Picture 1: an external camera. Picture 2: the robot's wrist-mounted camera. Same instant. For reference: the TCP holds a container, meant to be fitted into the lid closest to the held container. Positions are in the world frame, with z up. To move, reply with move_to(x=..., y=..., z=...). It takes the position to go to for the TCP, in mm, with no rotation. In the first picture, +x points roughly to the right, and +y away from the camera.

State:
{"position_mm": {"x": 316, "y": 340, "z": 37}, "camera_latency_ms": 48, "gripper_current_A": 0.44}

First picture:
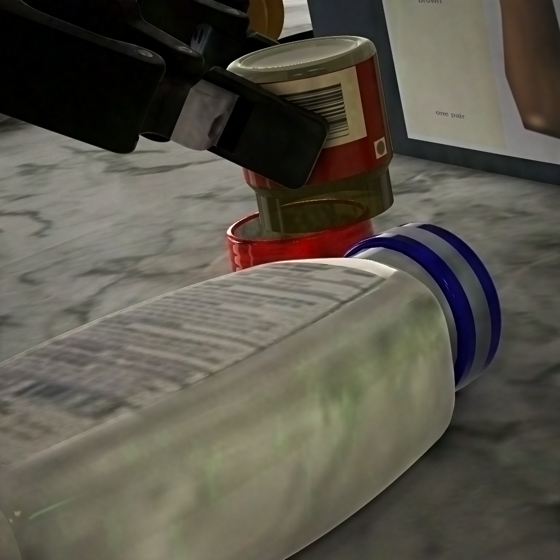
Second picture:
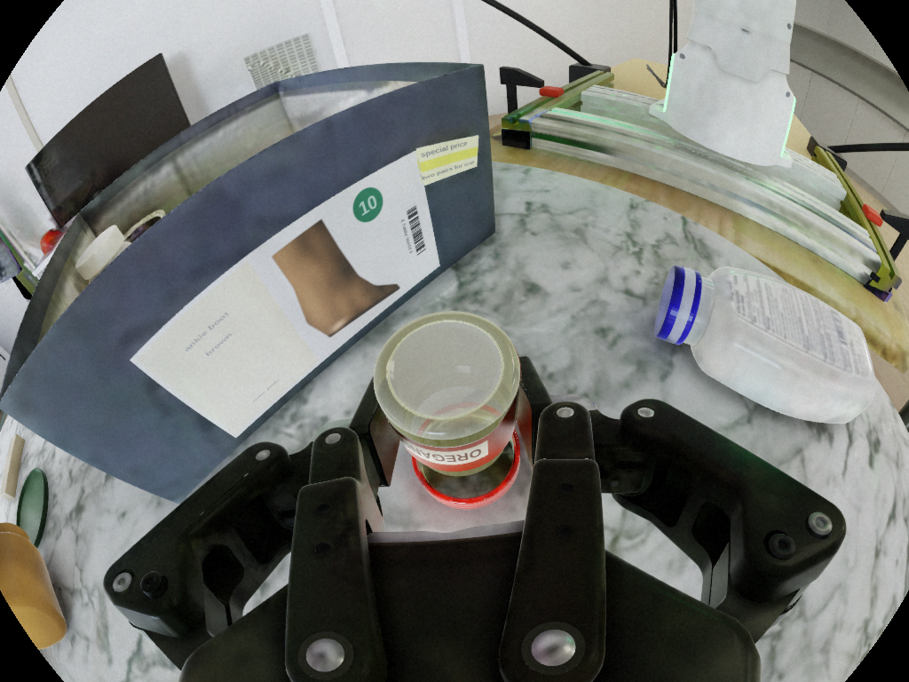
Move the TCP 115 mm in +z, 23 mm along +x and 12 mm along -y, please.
move_to(x=339, y=328, z=152)

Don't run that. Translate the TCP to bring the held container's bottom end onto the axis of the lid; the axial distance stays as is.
move_to(x=307, y=341, z=37)
